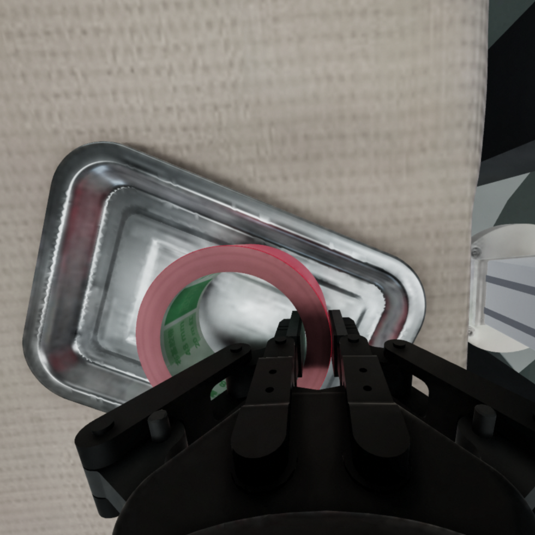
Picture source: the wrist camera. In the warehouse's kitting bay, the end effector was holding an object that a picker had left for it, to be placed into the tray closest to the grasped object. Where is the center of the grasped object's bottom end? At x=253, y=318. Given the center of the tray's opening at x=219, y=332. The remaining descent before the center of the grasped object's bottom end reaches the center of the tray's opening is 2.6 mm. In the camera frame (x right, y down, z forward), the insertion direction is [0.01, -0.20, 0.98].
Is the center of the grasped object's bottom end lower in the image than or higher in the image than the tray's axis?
Higher

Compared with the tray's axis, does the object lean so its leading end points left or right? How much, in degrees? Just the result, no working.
Right, 0.7°

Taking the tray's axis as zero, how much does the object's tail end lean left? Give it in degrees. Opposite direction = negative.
0.7

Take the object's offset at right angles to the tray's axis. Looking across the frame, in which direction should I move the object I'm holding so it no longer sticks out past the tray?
To the left.

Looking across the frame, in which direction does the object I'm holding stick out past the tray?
To the right.
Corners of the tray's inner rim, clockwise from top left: x=77, y=147, x=423, y=287, x=328, y=475, x=32, y=373
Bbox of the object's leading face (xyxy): [180, 244, 327, 386]
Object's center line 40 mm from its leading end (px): x=236, y=340
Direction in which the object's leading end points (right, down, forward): [0.02, -0.17, 0.99]
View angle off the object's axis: 21.3°
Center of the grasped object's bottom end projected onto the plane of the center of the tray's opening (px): x=254, y=317
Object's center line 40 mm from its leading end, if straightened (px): x=237, y=343
